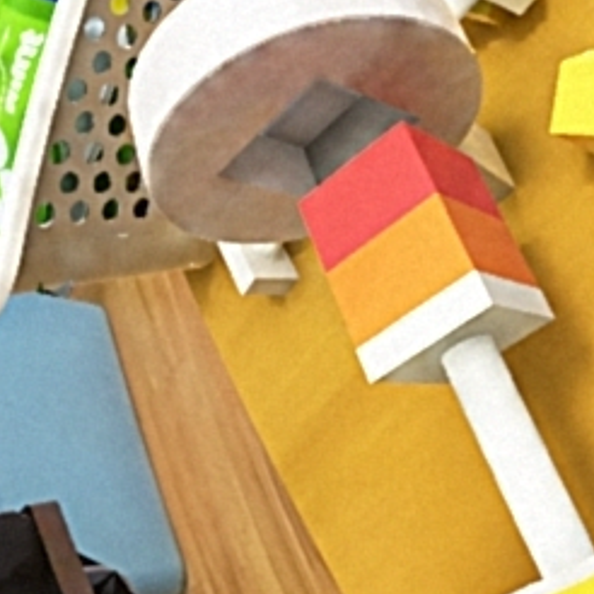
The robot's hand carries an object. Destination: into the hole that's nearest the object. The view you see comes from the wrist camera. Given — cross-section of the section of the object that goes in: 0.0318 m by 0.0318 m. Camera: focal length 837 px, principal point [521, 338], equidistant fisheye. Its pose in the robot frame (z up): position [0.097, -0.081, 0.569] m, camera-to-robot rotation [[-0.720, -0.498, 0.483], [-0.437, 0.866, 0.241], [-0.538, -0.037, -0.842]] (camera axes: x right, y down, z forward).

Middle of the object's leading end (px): [388, 179]
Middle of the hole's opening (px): [320, 145]
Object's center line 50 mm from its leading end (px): [474, 364]
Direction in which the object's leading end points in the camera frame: [-0.43, -0.87, 0.26]
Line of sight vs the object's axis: 61°
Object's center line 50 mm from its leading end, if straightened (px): [467, 365]
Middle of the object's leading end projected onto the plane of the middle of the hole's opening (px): [368, 132]
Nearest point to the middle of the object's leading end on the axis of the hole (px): [338, 194]
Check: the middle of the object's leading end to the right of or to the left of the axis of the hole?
Right
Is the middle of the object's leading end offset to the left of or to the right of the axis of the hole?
Right
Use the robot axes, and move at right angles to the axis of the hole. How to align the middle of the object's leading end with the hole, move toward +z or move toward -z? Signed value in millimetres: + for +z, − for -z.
+9
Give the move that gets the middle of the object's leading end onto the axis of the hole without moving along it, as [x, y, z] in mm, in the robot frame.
[4.4, 7.5, 8.8]
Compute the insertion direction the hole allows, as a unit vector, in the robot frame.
[0.86, -0.51, 0.00]
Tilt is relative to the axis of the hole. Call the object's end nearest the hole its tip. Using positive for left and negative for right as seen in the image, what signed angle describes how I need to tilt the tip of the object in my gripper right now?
-2°
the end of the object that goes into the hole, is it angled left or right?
left
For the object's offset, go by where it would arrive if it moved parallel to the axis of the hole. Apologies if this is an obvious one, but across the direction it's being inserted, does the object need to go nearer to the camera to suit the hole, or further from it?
nearer
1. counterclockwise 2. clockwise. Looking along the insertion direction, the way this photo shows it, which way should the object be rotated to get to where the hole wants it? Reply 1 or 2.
1
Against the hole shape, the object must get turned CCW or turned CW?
CCW
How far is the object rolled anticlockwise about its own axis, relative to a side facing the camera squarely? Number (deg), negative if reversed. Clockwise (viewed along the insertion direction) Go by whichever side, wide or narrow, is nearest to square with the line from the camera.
+24
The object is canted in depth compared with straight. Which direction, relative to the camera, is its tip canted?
Toward the camera
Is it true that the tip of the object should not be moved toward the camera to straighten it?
Yes
